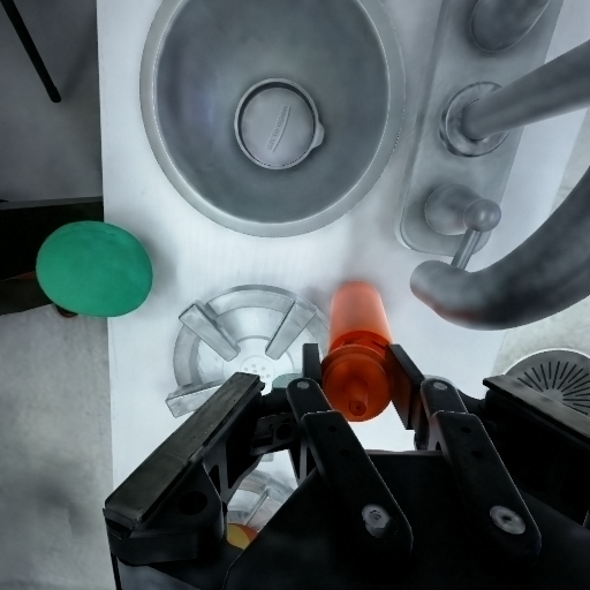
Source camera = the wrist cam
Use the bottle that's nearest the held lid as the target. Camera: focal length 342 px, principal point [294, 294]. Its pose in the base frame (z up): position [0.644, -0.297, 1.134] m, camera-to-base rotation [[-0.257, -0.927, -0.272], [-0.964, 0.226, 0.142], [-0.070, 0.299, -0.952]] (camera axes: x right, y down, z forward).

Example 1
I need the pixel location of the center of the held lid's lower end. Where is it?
[353, 381]
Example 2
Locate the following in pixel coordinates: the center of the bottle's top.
[361, 364]
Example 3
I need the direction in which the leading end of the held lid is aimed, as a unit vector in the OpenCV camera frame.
[0.07, -0.07, 1.00]
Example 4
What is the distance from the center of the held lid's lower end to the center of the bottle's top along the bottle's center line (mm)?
14.5
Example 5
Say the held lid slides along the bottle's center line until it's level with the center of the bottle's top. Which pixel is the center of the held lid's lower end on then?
[351, 365]
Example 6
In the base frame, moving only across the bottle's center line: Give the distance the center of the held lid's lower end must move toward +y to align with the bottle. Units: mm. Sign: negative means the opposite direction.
-5.3
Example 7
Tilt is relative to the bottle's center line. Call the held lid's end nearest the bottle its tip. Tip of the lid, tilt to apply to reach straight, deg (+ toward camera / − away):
13°
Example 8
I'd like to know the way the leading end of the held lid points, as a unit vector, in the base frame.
[-0.23, 0.06, -0.97]
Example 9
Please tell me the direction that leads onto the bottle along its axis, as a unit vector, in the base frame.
[0.00, 0.00, -1.00]
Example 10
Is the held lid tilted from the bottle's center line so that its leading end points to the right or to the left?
Left
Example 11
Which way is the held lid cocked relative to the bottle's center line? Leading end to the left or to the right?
Left
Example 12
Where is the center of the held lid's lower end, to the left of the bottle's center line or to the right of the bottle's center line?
Left
